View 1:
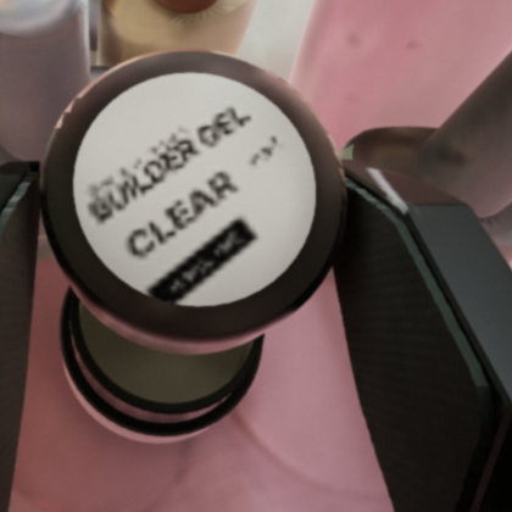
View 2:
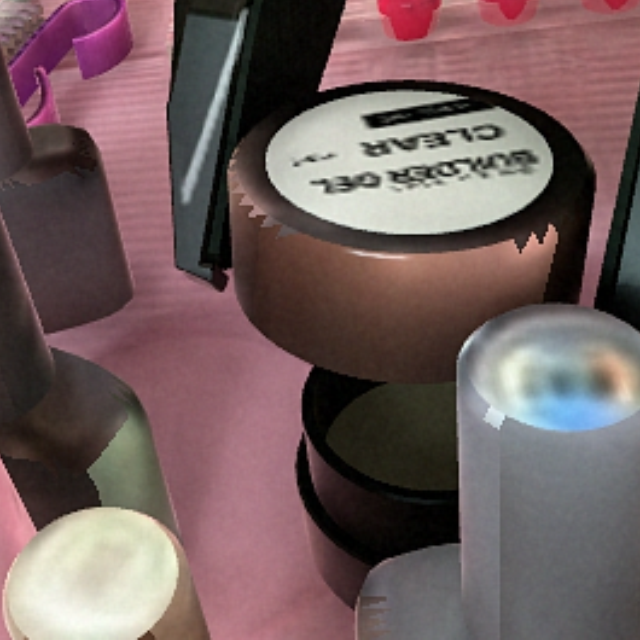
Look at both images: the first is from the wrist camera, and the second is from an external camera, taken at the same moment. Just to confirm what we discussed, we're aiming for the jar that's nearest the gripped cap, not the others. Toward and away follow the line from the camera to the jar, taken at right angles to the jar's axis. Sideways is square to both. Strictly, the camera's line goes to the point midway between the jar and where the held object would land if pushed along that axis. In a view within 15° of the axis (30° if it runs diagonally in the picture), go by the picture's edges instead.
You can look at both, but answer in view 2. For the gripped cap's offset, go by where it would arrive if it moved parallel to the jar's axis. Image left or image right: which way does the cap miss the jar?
Image left
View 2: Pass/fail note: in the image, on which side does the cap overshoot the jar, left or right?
Left
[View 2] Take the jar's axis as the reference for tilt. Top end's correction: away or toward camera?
toward
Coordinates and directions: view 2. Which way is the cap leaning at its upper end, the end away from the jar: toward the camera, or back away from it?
Back away from it
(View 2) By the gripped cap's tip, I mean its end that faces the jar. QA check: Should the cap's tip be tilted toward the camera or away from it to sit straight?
The tip should be tilted 5° away from the camera.
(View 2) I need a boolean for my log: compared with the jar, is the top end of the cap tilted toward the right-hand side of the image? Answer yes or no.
yes
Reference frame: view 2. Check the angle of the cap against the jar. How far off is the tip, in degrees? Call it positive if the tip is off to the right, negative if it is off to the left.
-5°
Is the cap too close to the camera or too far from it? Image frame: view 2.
Too close
